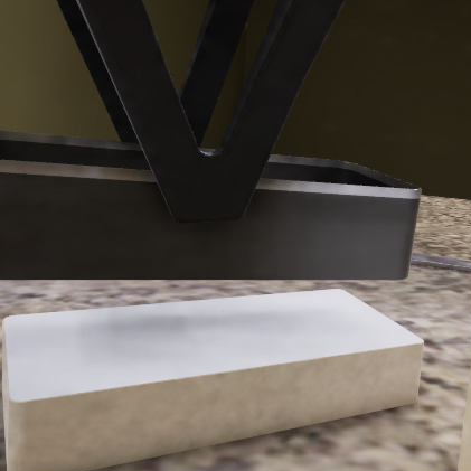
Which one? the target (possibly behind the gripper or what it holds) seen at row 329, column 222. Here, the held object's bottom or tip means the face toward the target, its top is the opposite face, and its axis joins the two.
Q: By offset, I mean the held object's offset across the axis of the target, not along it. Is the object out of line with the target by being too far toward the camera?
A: Yes
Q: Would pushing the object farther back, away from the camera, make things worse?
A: No
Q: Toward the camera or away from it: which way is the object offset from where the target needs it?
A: Toward
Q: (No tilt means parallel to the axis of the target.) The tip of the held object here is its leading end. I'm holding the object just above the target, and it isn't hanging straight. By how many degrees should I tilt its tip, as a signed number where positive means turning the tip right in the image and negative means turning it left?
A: 2°
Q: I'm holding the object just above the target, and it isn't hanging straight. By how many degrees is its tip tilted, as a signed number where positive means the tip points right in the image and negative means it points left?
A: -2°
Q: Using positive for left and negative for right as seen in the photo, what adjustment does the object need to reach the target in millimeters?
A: -8.6 mm
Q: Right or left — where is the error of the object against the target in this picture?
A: Left
